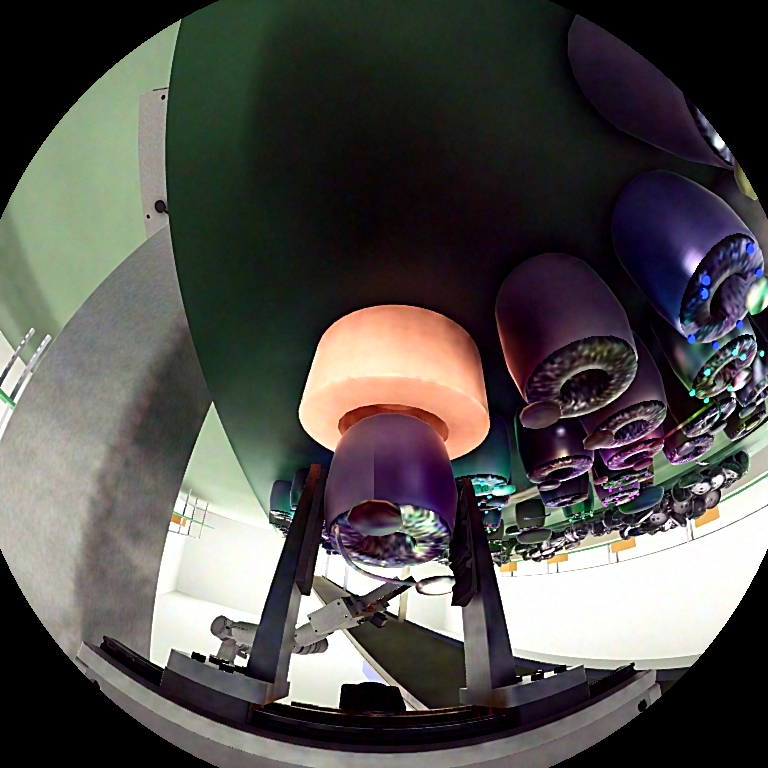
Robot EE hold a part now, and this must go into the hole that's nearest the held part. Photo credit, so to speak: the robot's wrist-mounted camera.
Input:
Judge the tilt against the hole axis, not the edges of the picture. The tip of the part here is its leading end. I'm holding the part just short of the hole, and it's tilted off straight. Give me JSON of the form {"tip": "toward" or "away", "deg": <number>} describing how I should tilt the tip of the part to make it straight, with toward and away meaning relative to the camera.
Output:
{"tip": "toward", "deg": 24.4}
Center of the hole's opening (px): (393, 433)
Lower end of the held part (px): (391, 454)
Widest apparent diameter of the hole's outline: 111 px
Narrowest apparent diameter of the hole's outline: 50 px
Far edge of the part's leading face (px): (389, 488)
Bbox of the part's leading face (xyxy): [338, 411, 444, 488]
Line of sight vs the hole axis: 63.6 degrees
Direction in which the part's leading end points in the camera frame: [0.03, -0.49, 0.87]
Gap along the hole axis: 10.5 mm
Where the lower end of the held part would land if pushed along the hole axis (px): (393, 434)
